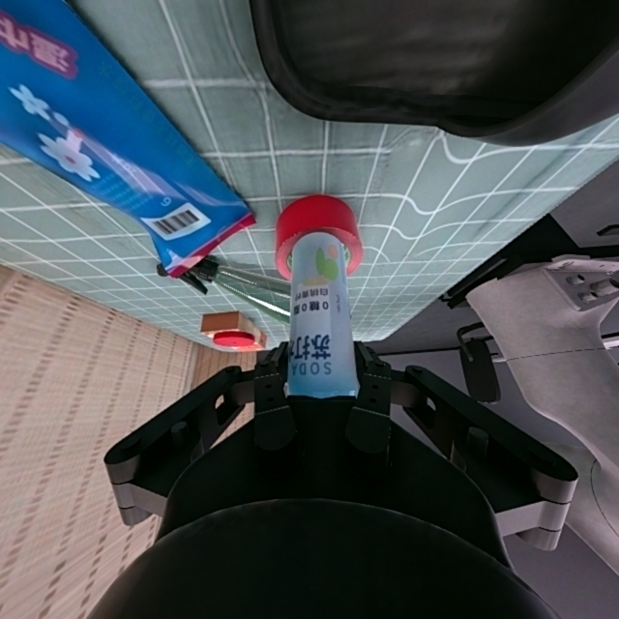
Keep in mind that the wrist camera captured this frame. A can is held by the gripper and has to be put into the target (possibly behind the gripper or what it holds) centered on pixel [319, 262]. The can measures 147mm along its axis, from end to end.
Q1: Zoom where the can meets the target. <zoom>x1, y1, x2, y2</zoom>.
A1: <zoom>140, 110, 460, 430</zoom>
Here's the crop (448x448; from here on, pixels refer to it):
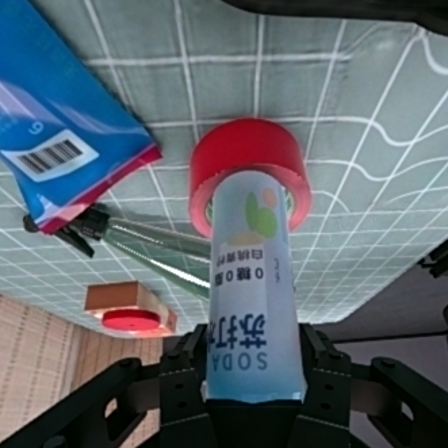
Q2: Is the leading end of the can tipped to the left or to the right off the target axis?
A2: Right
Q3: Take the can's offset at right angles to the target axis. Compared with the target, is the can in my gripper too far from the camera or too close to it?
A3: It's too close to the camera.
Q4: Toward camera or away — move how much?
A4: 28.6 mm away from the camera.
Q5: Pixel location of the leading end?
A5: (248, 192)
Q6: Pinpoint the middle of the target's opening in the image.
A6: (250, 213)
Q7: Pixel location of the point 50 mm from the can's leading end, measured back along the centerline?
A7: (250, 253)
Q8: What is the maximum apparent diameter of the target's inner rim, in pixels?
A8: 89 px
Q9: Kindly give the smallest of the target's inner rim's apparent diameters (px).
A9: 57 px
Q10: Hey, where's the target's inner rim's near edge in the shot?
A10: (246, 180)
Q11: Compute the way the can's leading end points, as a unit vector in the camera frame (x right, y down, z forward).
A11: [-0.01, -0.92, 0.38]
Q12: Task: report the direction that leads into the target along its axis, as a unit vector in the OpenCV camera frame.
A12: [-0.07, -0.91, 0.41]
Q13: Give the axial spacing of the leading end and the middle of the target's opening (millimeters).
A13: 3.6 mm
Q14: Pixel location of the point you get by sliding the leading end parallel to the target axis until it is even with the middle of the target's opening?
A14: (248, 188)
